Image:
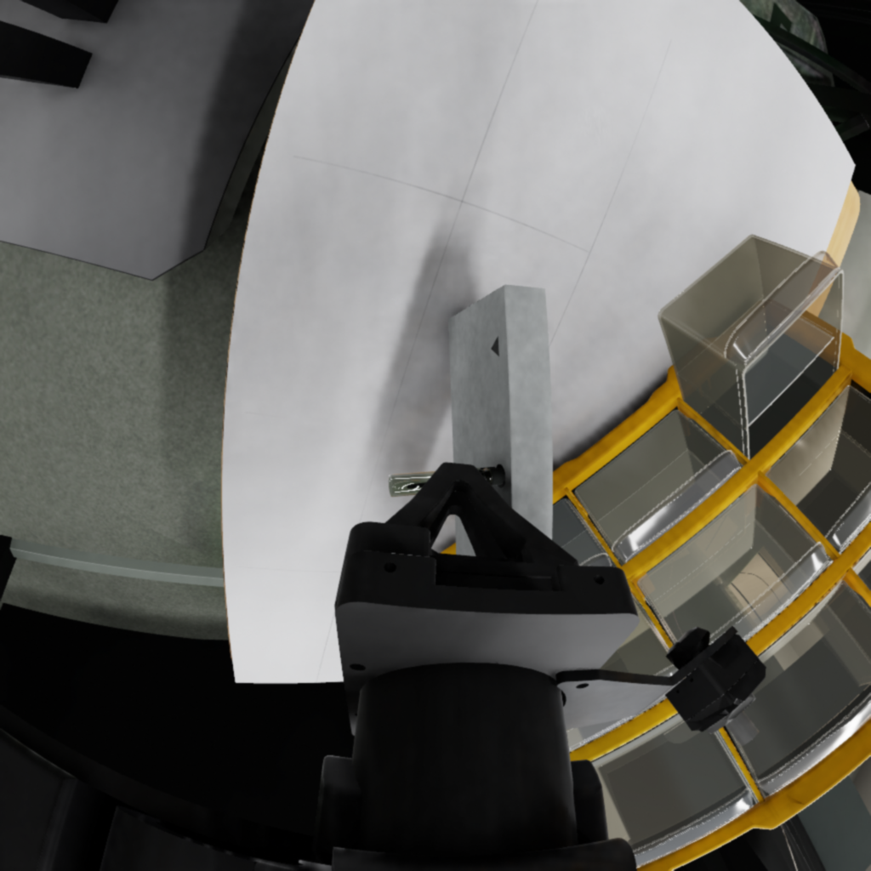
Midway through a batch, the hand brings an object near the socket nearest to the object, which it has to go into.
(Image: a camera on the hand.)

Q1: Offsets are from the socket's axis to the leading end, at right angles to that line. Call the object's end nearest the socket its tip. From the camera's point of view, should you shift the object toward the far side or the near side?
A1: The far side
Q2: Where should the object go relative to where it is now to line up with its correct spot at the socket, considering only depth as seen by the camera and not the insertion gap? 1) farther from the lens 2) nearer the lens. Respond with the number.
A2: 1
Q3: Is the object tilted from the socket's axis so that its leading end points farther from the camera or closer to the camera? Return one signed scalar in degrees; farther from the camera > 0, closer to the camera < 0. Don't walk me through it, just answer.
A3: -1
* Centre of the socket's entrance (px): (500,476)
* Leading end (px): (501,475)
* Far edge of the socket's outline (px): (495,476)
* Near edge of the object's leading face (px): (504,475)
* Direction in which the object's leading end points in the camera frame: [0.96, -0.06, 0.27]
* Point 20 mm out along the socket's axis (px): (459,479)
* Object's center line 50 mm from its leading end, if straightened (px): (391,485)
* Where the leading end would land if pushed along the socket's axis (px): (502,475)
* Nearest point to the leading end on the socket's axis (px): (499,476)
